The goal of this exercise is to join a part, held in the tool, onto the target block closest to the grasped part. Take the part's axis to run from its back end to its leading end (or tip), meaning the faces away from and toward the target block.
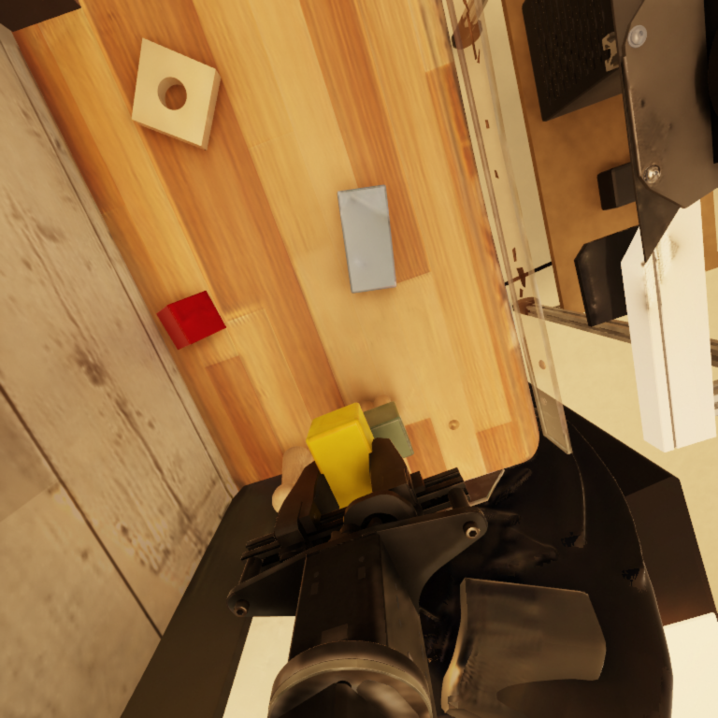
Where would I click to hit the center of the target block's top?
(386, 444)

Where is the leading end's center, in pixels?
(355, 454)

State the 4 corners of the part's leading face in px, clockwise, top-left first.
(311, 418), (358, 400), (396, 489), (352, 505)

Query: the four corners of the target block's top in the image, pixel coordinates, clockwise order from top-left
(356, 433), (400, 416), (415, 455), (372, 470)

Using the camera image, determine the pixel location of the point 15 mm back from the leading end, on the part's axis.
(354, 468)

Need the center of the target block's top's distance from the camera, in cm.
22.9 cm

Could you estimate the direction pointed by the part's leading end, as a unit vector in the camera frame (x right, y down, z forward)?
[0.00, -0.21, 0.98]

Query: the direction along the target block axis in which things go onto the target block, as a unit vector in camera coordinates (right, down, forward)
[-0.03, -0.25, 0.97]

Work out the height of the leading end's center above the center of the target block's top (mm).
14.9

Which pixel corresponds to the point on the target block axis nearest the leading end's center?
(388, 456)

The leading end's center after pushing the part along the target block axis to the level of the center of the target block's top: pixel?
(354, 442)

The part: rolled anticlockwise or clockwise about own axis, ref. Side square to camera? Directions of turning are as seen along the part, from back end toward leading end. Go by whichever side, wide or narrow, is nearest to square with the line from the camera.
anticlockwise

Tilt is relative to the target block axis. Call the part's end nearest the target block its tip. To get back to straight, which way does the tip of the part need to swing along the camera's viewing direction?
Toward the camera

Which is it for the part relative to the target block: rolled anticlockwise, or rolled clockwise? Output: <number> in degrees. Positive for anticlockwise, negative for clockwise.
+1

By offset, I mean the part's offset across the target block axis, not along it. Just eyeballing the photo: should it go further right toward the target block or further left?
It should go further right.

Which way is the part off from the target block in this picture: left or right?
left

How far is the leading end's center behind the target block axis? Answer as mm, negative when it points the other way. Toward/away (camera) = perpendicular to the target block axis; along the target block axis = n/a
-4.0
